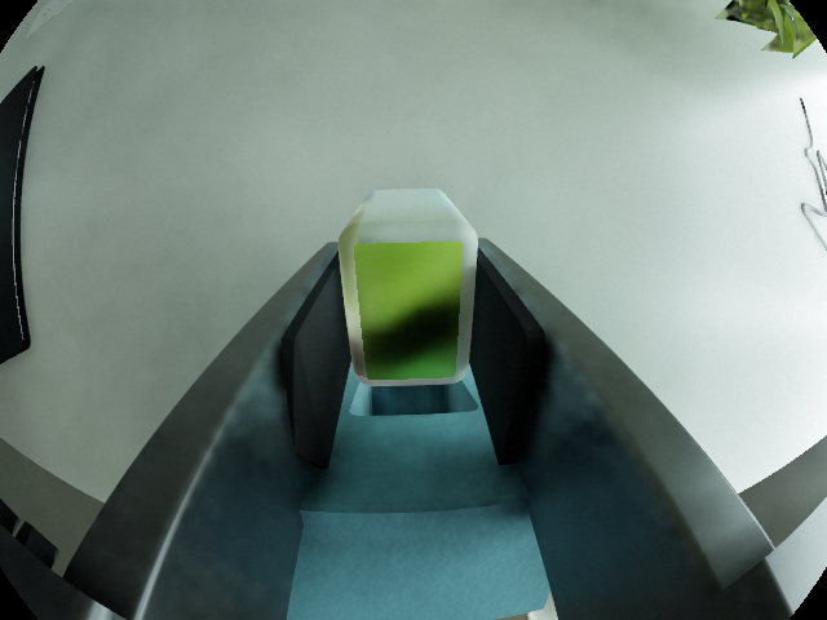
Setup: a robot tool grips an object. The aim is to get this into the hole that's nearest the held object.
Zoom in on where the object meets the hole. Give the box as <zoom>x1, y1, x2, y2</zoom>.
<zoom>260, 170, 580, 490</zoom>
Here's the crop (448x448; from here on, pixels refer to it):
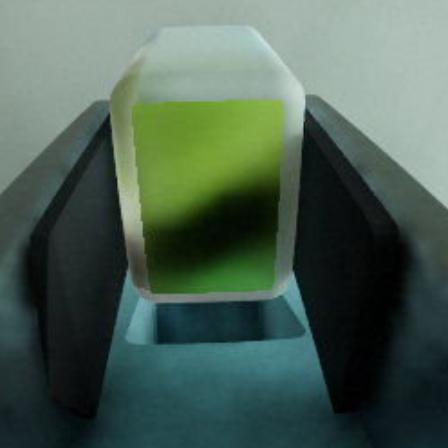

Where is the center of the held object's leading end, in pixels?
(209, 225)

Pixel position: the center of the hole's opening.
(210, 294)

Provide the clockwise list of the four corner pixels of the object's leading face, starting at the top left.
(160, 175), (253, 172), (284, 303), (139, 307)

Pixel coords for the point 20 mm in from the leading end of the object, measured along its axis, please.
(207, 148)

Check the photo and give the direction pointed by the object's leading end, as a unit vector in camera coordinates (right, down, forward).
[0.02, 0.88, 0.47]

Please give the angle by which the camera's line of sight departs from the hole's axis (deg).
74

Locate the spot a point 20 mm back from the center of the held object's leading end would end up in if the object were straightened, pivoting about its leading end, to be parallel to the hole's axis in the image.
(207, 142)

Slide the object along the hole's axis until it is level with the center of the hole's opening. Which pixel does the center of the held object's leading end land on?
(210, 296)

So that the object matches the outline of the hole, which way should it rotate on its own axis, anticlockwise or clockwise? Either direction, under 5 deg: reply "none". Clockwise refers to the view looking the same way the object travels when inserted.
none

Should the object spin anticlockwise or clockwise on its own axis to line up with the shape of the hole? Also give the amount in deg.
1 deg anticlockwise

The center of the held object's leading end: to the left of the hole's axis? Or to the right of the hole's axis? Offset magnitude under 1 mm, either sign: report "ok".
ok

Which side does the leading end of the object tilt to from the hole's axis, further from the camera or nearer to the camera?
Further

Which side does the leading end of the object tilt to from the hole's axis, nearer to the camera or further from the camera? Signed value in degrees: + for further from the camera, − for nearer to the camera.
+23
